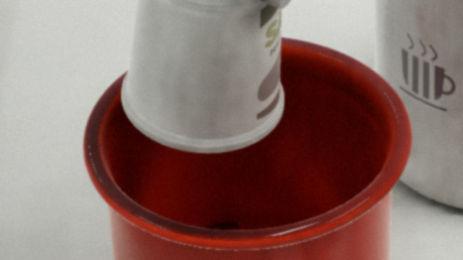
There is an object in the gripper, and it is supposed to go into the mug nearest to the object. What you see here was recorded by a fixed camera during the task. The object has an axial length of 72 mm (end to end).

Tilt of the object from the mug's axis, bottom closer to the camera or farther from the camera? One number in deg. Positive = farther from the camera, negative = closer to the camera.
3

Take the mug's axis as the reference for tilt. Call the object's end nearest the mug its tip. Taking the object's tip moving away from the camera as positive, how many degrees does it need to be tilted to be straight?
-3°

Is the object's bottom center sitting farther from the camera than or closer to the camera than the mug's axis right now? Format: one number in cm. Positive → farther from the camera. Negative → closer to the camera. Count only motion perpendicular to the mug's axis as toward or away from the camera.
0.7

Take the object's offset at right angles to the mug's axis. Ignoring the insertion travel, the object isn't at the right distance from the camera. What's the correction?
Bring it closer to the camera.

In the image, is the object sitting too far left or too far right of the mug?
Left

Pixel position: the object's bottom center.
(202, 100)

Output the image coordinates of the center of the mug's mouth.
(248, 132)

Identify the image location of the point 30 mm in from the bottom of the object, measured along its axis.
(209, 16)

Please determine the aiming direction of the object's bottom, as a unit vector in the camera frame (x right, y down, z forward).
[-0.09, 0.74, 0.67]

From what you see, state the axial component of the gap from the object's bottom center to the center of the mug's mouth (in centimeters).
0.7 cm

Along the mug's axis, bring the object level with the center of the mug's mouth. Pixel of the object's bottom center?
(204, 120)
